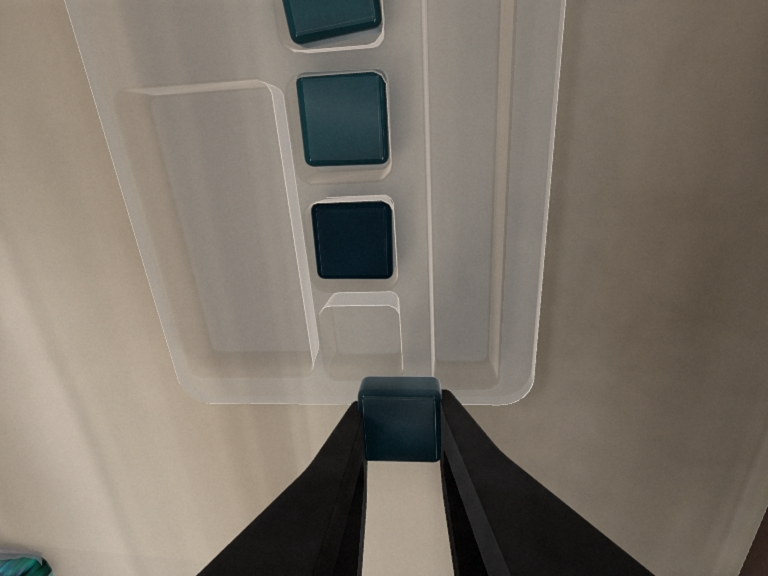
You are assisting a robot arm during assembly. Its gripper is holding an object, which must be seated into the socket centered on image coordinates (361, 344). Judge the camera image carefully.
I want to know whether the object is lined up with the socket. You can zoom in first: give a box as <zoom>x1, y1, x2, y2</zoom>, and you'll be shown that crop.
<zoom>250, 230, 560, 540</zoom>
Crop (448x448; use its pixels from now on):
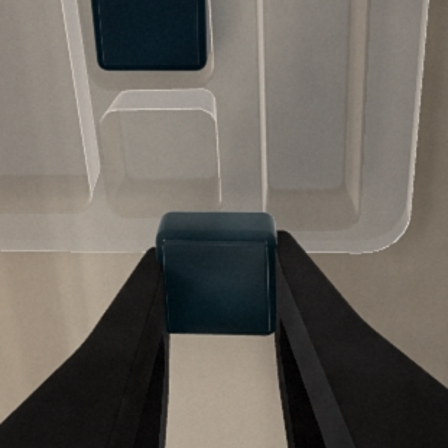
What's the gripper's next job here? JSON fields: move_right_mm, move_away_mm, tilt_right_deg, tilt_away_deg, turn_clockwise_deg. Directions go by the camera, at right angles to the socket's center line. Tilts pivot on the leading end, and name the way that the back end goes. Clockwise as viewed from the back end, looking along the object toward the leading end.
{"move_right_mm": -13.6, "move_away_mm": -11.8, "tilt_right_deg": 1, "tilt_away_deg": 6, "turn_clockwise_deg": -1}
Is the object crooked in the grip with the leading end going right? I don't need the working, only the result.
yes
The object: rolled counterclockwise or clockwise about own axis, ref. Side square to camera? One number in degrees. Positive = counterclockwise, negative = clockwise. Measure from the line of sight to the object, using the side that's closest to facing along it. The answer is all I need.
6.3
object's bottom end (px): (219, 256)
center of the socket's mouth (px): (160, 165)
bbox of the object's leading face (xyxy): [161, 207, 275, 304]
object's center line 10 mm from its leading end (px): (216, 290)
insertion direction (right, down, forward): [0.09, -0.39, 0.92]
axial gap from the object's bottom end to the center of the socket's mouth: 0.008 m
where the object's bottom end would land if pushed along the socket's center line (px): (221, 229)
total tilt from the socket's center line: 5.7°
